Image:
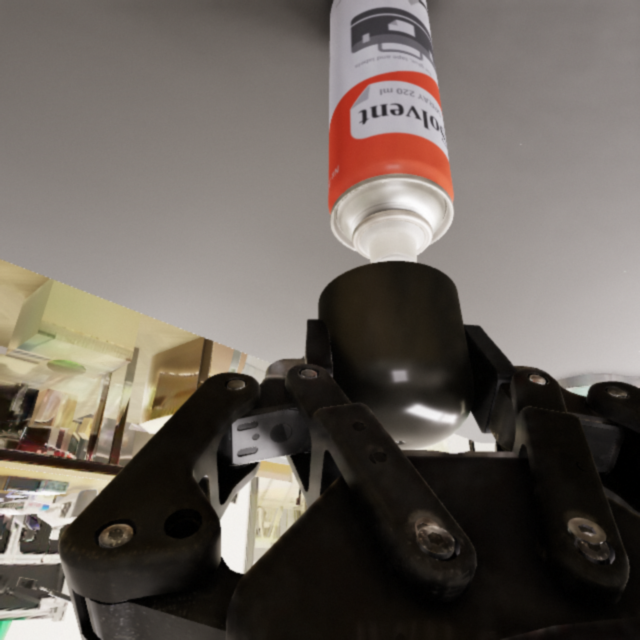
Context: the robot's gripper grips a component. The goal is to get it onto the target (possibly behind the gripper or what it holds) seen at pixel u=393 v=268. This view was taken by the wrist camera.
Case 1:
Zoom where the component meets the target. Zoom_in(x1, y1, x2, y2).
zoom_in(250, 230, 530, 510)
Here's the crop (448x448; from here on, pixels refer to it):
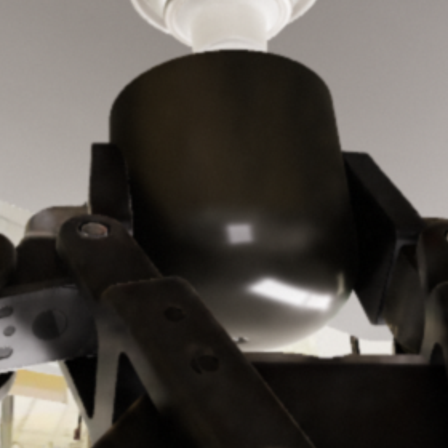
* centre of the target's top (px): (230, 60)
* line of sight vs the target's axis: 58°
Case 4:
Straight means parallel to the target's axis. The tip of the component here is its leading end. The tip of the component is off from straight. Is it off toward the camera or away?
away
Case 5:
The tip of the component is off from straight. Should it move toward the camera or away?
toward
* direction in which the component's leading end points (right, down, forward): [0.00, -0.84, 0.54]
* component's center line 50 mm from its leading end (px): (238, 325)
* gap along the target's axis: 16.3 mm
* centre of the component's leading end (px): (219, 119)
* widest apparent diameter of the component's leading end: 224 px
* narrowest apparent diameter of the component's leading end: 125 px
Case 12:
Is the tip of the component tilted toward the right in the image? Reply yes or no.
no
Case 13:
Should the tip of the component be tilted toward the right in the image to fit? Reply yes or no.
yes
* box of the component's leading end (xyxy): [109, 48, 332, 175]
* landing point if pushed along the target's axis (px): (216, 61)
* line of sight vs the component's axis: 56°
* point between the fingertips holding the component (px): (221, 179)
